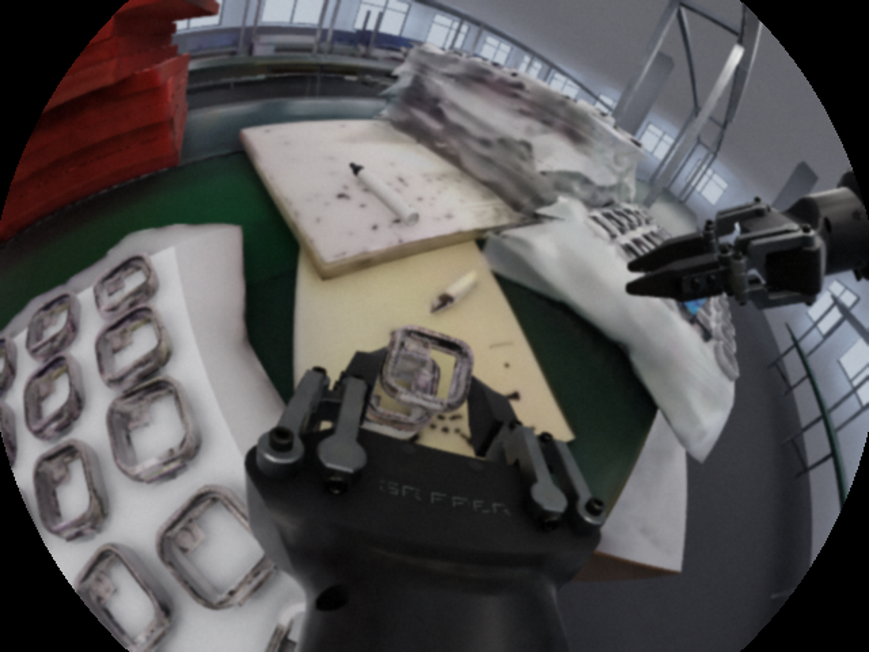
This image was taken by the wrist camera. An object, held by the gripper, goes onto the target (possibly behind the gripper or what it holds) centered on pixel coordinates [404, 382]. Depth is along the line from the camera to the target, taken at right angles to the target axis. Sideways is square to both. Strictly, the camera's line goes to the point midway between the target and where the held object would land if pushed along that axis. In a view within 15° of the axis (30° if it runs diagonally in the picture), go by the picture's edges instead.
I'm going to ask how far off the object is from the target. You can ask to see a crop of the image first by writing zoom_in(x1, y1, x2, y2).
zoom_in(330, 290, 530, 490)
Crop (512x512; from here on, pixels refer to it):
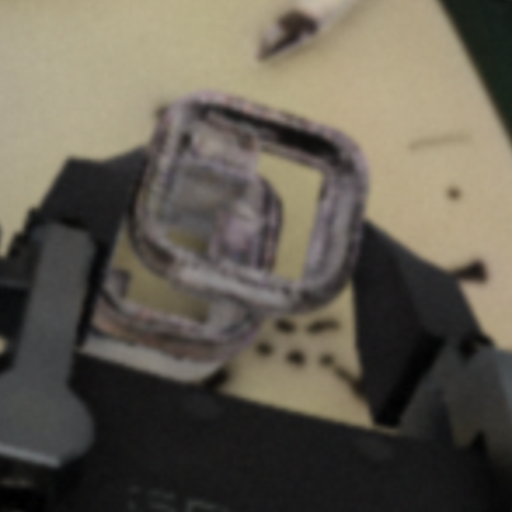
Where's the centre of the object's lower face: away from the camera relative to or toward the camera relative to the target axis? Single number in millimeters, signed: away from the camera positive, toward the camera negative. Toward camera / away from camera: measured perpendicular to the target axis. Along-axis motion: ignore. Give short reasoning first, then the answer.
Bottom at x=246, y=209, target at x=190, y=236
Gap along the axis ≈ 9.4 mm
Pushed straight on, it lands at x=235, y=229
Its miss has a component of 26.2 px away from the camera
Scale that way ≈ 3.67 px/mm
Offset = 26.2 / 3.67 = 7.1 mm
Final answer: 7.1
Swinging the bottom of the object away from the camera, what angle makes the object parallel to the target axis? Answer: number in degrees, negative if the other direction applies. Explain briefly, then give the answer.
Bottom at x=246, y=209
10 mm back along its center line: x=257, y=193
If it were straight, that would be at x=259, y=186
The difference has a component of 7.2 px toward the camera
At about 3.79 px/mm, that's 7.2 / 3.79 = 1.9 mm
Its tail end leans asin(1.9 / 10) = 11° that way, so its bottom points away from the camera
Final answer: -11
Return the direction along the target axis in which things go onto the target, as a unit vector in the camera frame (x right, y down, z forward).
[-0.30, 0.61, 0.73]
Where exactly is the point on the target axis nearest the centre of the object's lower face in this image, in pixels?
x=199, y=215
